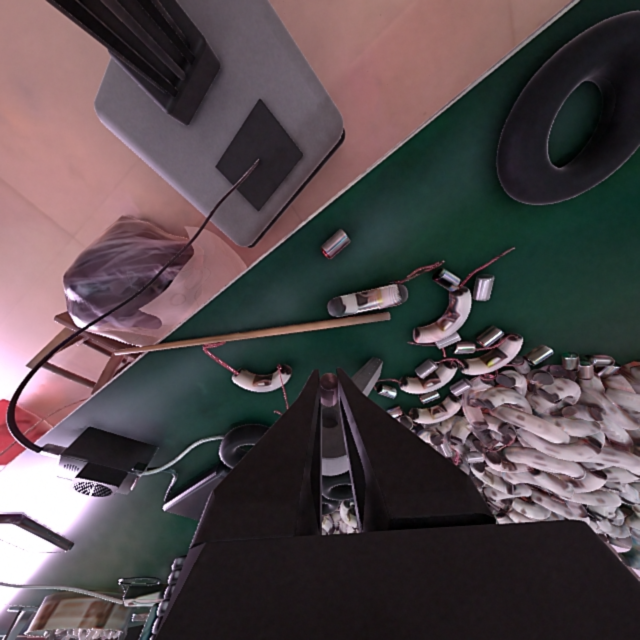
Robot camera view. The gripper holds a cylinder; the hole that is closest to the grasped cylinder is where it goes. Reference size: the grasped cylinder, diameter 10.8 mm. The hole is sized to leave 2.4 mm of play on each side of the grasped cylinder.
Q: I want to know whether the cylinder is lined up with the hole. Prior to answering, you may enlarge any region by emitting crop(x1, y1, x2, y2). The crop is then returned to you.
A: crop(270, 360, 390, 480)
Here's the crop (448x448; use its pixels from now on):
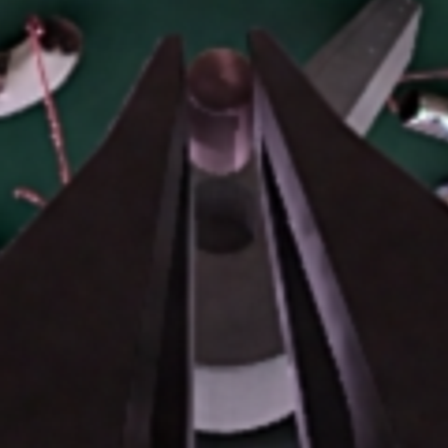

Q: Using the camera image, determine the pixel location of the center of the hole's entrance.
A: [219, 214]

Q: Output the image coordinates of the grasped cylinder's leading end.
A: [218, 142]

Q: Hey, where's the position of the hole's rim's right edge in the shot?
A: [261, 217]

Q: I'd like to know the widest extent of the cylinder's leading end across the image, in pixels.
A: 67 px

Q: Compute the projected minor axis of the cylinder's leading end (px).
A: 62 px

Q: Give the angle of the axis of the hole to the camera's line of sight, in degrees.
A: 34°

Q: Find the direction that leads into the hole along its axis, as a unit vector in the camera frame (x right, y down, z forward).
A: [0.00, 0.87, 0.49]

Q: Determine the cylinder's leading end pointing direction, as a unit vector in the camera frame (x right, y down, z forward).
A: [0.00, 0.77, 0.64]

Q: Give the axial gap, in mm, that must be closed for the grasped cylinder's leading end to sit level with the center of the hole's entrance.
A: 26.2 mm

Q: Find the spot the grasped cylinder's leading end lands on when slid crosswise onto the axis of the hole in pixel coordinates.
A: [223, 117]

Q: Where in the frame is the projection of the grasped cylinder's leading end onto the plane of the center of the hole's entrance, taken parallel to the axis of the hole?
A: [215, 240]

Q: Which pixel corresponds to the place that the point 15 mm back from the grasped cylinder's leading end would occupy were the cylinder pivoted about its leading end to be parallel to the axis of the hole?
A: [221, 76]

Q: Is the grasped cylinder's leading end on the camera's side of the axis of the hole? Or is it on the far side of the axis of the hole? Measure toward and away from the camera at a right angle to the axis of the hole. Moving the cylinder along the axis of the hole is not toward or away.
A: camera's side

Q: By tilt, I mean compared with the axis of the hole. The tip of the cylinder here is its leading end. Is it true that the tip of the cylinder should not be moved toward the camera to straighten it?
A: No
